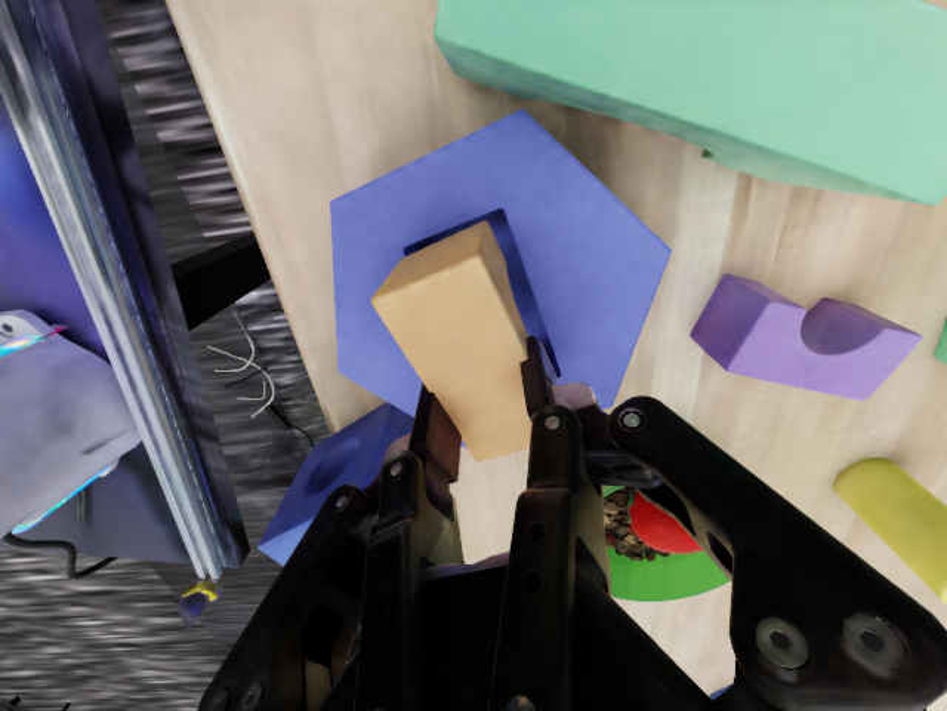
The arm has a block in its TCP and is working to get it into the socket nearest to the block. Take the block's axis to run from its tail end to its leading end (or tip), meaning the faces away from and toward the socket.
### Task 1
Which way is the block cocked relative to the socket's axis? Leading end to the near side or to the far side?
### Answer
Near side
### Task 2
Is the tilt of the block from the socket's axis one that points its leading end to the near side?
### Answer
Yes
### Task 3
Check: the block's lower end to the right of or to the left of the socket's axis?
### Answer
Left
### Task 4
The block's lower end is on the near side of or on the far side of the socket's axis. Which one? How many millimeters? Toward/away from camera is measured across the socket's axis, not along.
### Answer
0.8 mm to the near side
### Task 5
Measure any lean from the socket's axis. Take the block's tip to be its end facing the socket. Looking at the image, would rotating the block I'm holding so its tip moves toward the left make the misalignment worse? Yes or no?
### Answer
No
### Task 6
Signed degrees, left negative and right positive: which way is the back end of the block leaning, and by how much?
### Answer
-4°
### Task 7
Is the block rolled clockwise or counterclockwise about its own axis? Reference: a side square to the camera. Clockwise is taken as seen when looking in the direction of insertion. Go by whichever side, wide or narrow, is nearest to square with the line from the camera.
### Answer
Counterclockwise
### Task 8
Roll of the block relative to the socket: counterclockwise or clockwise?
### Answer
Counterclockwise
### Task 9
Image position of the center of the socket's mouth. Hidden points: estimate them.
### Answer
[488, 317]
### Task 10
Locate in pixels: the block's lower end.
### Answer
[484, 321]
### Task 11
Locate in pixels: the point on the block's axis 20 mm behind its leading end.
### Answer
[480, 345]
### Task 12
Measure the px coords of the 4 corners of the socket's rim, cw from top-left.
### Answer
[401, 248], [502, 205], [563, 376], [478, 403]
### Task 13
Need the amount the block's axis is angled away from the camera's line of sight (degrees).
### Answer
28
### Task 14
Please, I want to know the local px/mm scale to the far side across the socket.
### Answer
2.1
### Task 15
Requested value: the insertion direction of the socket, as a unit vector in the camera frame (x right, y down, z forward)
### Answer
[0.03, -0.49, 0.87]
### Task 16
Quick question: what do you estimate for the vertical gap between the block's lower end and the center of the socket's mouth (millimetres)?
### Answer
6.1
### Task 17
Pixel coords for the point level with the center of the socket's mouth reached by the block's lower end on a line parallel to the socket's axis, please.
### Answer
[484, 315]
